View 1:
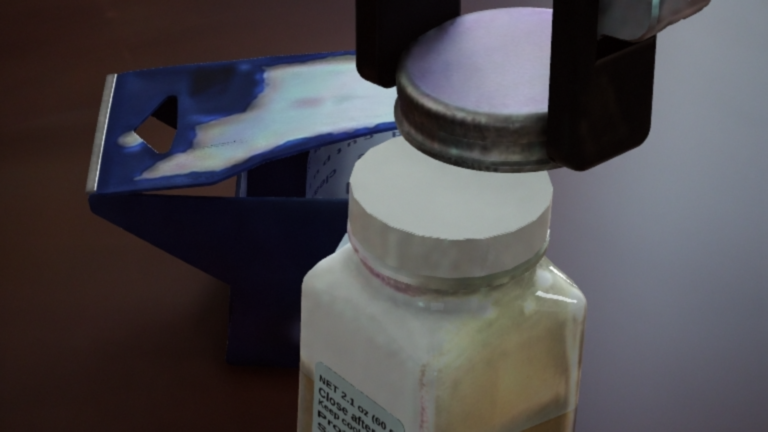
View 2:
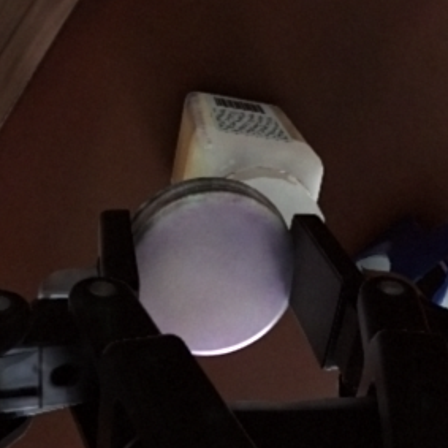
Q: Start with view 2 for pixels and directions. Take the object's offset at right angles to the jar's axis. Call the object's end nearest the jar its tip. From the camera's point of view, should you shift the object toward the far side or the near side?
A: The far side

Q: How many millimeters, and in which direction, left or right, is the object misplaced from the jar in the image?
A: 16 mm, left

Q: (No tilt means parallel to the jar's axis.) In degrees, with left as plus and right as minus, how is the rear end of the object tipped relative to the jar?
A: -6°
